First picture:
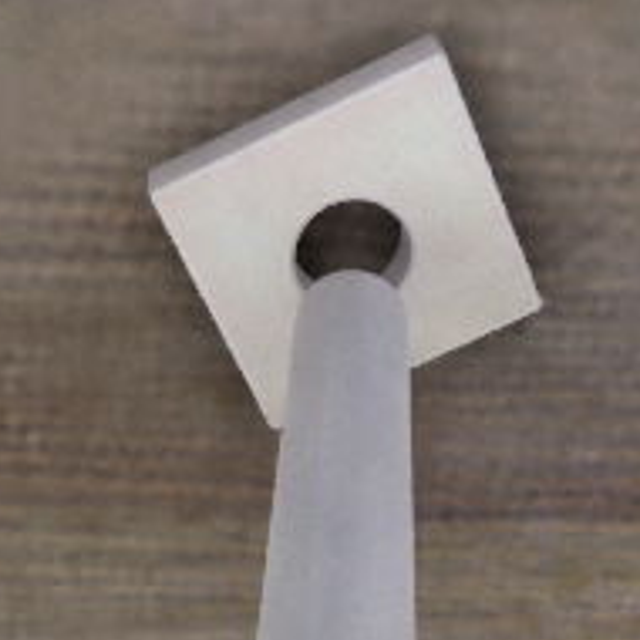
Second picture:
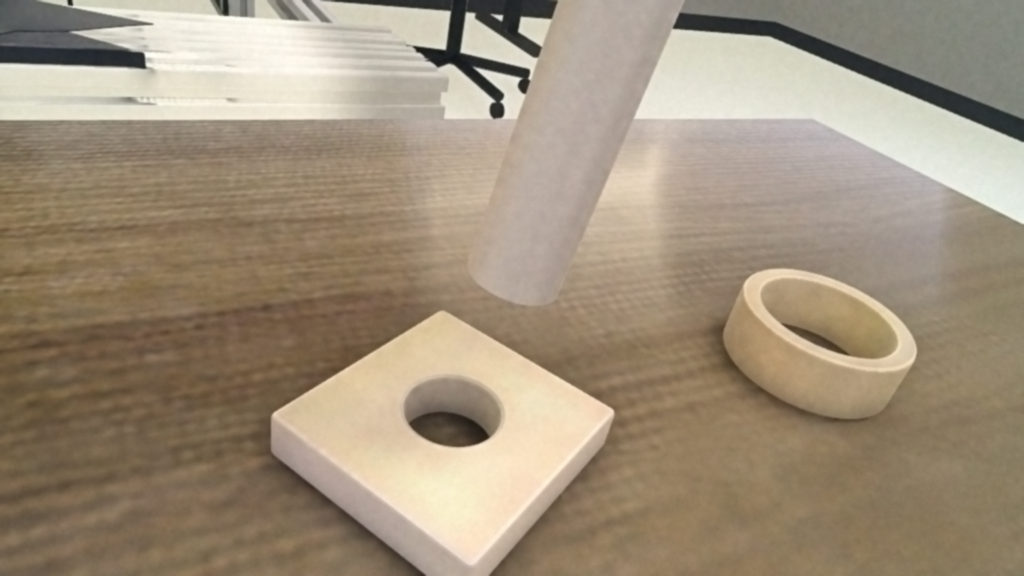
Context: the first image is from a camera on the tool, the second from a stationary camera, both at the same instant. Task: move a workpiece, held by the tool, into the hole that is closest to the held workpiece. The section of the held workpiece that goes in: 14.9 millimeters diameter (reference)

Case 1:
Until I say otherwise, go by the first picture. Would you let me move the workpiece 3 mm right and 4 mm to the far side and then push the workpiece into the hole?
No. Swing the workpiece's back end 9° right and 4° to the far side, pivoting on its leading end. Then make that move, and slide it straight in.
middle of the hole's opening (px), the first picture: x=353, y=257
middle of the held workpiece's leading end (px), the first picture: x=351, y=323
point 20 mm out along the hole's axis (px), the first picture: x=372, y=315
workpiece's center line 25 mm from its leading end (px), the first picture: x=344, y=410
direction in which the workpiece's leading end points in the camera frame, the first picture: [0.07, -0.57, 0.82]
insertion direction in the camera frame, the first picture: [-0.09, -0.58, 0.81]
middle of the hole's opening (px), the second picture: x=453, y=409
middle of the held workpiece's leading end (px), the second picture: x=512, y=279
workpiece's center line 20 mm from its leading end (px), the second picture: x=558, y=161
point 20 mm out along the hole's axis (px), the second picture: x=470, y=318
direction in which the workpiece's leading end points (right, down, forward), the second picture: [-0.33, 0.83, 0.45]
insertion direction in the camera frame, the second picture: [-0.18, 0.83, 0.53]
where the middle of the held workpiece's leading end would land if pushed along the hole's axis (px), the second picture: x=482, y=415
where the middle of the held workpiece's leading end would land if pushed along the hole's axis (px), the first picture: x=324, y=237
